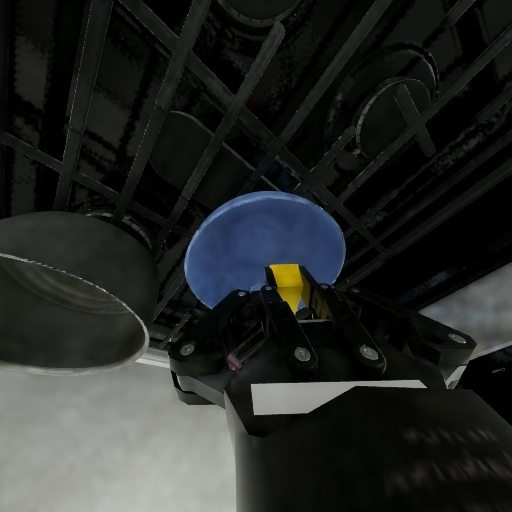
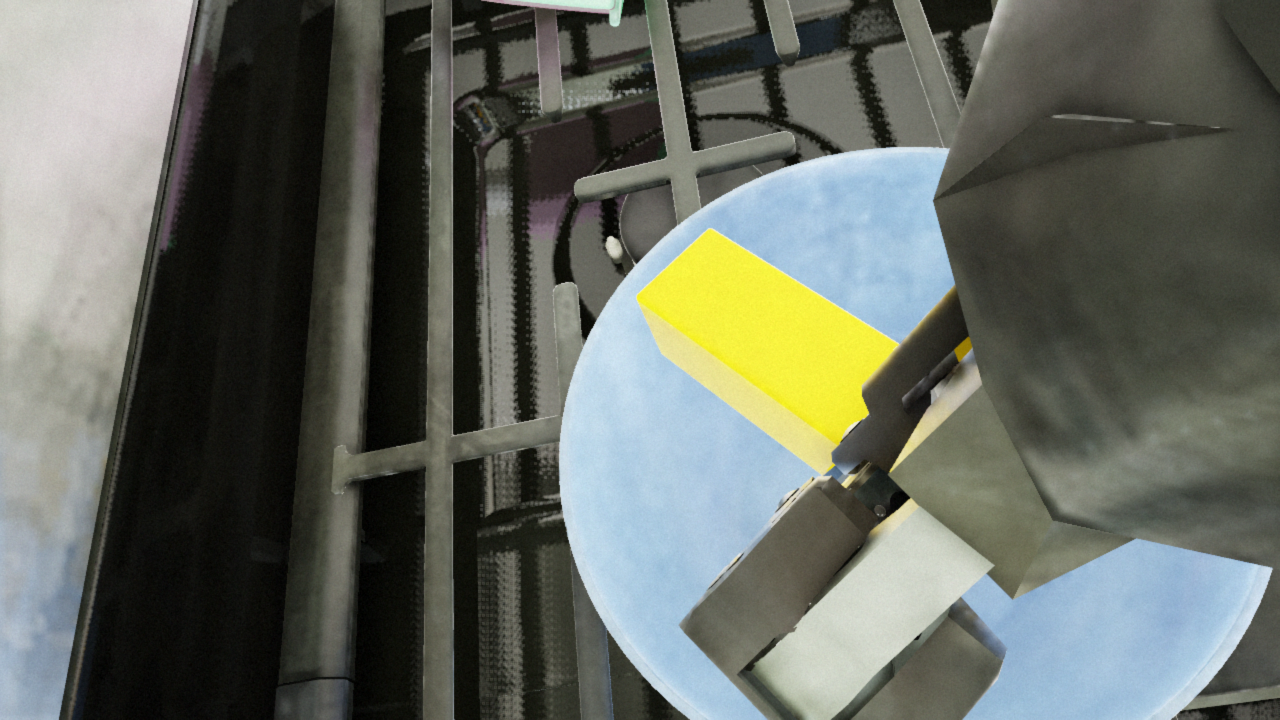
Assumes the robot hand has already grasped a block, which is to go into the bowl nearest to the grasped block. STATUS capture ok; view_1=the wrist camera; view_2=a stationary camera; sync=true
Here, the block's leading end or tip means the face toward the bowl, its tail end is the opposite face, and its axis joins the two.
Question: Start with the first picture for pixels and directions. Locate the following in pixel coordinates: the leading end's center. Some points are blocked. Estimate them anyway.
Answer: (279, 289)

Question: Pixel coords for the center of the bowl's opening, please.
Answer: (267, 273)

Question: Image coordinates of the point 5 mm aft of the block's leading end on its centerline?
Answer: (280, 293)

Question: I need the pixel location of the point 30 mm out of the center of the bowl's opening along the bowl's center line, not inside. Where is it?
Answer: (271, 294)

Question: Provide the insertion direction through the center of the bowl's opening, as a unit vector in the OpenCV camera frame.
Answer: [-0.09, -0.60, 0.79]

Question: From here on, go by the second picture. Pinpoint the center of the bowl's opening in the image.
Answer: (886, 421)

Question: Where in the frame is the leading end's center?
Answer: (811, 402)

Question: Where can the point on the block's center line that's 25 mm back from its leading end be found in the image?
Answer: (797, 344)

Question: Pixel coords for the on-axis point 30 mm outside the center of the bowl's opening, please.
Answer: (887, 366)

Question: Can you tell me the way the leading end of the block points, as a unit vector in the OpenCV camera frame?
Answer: [0.27, 0.54, 0.80]

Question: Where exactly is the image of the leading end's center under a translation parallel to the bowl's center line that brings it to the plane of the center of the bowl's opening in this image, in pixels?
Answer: (814, 424)

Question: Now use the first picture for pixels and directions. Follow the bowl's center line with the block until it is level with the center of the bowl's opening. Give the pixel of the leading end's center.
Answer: (277, 281)

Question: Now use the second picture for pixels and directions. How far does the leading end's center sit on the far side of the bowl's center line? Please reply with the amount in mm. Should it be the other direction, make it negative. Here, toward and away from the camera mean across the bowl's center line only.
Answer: 0.1

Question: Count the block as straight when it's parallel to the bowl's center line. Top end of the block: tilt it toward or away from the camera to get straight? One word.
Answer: toward

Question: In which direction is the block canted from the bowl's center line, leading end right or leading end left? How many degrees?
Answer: Right, 4 degrees

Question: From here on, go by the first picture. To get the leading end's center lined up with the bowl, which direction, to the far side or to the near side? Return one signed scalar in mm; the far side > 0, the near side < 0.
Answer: -15.2
